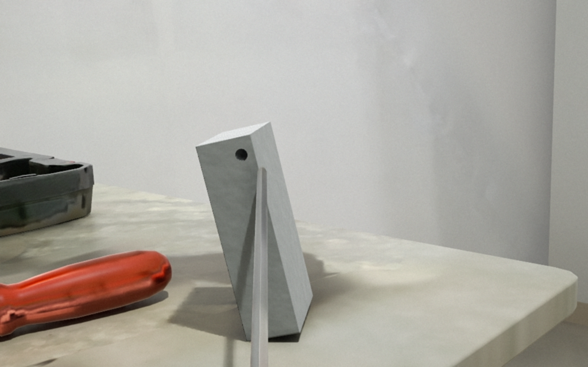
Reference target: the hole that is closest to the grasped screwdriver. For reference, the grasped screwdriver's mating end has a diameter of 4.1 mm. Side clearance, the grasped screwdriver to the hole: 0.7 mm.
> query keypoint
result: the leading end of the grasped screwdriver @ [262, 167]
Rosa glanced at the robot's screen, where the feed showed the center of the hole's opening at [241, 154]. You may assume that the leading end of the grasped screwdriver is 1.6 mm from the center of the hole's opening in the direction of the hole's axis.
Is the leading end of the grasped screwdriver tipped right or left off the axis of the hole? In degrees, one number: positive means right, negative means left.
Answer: -11

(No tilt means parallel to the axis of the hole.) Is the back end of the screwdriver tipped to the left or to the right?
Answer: right

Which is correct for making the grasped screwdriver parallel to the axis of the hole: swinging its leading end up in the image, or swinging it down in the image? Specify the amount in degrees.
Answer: Down, 8°

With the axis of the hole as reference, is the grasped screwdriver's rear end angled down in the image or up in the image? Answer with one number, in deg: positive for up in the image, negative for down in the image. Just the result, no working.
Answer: -8

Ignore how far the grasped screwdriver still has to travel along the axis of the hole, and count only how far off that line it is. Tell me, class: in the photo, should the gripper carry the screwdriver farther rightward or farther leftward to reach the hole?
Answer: It should carry it farther leftward.

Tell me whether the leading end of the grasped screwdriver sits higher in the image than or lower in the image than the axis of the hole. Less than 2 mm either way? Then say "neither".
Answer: Lower

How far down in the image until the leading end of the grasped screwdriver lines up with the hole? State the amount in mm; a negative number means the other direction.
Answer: -5.1

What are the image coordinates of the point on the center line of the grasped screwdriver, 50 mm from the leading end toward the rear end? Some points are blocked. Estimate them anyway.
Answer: [261, 211]

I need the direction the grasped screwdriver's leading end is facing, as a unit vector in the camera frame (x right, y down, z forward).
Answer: [-0.04, -0.33, 0.94]

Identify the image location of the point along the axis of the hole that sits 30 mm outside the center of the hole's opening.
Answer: [224, 167]

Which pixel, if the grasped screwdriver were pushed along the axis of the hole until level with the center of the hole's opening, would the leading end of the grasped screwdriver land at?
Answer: [262, 167]

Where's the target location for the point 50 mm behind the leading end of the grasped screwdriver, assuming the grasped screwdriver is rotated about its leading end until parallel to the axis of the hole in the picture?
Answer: [235, 192]
